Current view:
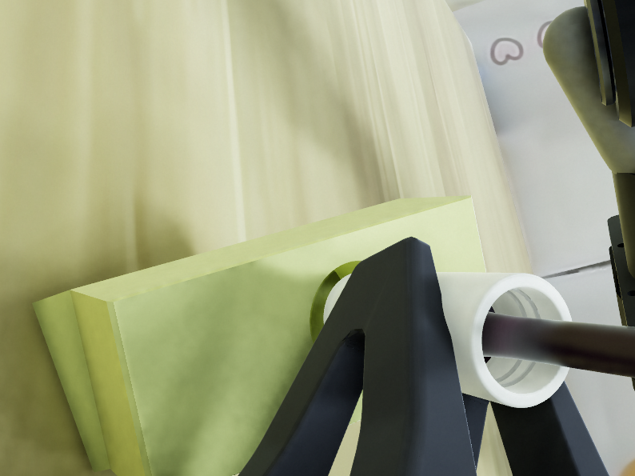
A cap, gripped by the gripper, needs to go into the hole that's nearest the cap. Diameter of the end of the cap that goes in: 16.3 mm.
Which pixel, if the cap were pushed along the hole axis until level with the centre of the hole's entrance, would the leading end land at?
(359, 315)
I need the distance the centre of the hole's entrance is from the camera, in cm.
13.9 cm
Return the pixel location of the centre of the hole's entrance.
(359, 318)
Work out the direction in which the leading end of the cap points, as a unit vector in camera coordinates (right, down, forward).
[-0.40, 0.09, 0.91]
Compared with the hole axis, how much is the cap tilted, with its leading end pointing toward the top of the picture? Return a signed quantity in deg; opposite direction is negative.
-1
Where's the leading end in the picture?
(362, 316)
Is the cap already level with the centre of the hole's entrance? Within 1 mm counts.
yes
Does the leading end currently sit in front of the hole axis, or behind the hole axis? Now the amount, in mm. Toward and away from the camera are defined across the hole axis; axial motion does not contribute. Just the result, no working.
in front, 0.1 mm
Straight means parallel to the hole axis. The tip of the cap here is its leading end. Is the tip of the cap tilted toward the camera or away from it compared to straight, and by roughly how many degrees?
Away from the camera, 5°
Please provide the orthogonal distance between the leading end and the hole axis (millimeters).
0.5 mm
